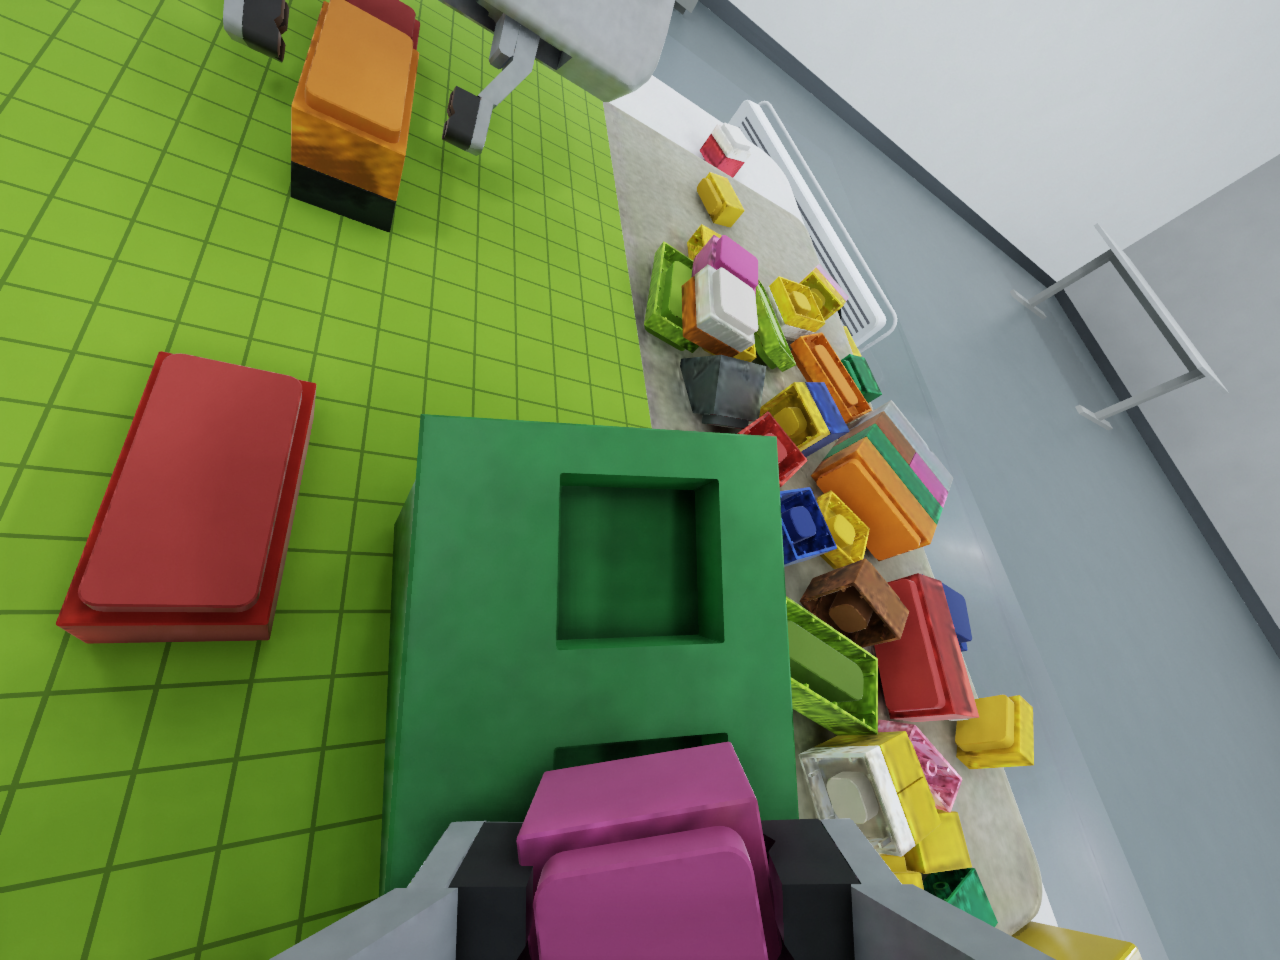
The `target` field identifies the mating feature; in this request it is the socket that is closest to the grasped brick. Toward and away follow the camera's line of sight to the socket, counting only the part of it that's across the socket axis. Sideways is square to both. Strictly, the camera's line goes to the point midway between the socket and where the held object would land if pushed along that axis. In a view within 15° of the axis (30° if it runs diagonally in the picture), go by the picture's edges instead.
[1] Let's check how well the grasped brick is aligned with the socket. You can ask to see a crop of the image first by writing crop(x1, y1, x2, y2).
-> crop(410, 520, 850, 960)
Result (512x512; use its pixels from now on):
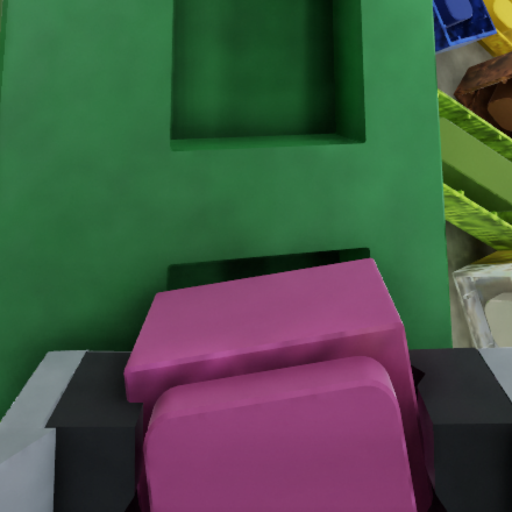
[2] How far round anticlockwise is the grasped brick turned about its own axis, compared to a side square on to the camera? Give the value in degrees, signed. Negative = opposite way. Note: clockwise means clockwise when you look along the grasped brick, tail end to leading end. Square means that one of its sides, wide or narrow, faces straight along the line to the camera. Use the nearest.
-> 7
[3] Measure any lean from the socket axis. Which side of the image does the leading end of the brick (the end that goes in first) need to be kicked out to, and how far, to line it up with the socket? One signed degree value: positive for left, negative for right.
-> 14°
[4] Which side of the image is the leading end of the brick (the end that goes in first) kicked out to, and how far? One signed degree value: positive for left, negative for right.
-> -14°
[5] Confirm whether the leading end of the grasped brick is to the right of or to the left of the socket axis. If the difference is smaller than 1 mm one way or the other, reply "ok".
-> ok
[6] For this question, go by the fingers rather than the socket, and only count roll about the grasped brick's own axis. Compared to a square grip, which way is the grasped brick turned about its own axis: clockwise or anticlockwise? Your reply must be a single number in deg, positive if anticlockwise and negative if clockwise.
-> 8
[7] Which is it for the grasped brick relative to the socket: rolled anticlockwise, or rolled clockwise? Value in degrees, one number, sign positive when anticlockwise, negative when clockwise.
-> 9
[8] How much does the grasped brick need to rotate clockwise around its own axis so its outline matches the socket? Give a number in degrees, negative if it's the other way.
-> 9
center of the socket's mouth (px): [273, 371]
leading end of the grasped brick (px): [281, 392]
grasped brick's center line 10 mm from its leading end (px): [283, 443]
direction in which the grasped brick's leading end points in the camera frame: [0.00, 0.12, 0.99]
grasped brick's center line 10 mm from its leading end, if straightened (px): [303, 436]
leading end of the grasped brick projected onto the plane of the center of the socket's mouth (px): [271, 371]
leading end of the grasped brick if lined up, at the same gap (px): [284, 393]
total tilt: 14°
